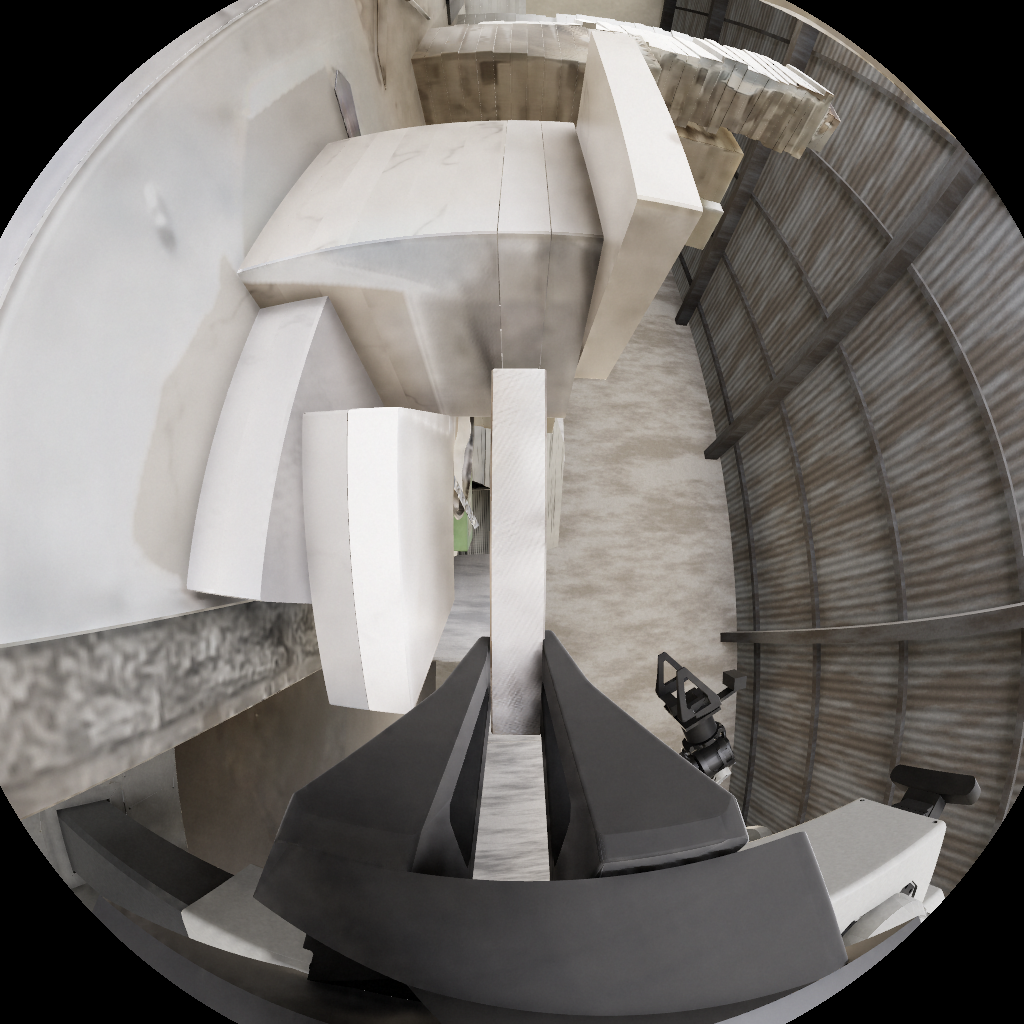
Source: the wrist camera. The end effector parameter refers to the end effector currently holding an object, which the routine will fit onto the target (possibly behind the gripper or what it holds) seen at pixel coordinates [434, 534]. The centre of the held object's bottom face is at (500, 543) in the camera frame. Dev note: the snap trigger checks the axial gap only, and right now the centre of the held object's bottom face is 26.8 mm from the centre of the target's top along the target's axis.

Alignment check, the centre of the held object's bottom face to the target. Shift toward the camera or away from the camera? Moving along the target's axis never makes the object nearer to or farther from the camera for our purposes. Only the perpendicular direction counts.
Away

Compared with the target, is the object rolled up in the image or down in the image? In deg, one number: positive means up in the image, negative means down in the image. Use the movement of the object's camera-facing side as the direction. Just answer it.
10

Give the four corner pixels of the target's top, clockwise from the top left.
(393, 396), (453, 416), (456, 599), (413, 716)

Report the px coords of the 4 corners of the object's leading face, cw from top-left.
(491, 367), (506, 435), (505, 628), (491, 735)

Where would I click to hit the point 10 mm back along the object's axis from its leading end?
(527, 543)

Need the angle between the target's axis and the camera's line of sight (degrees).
78°

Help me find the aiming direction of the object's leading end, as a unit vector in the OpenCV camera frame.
[-1.00, -0.01, 0.02]

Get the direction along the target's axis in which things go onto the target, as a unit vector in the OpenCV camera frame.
[-1.00, -0.02, 0.01]

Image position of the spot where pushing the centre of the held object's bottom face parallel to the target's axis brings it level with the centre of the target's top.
(430, 541)

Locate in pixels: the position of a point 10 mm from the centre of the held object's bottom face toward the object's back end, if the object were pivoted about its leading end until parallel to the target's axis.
(527, 543)

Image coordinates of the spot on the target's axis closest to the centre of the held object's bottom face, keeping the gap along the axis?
(501, 536)
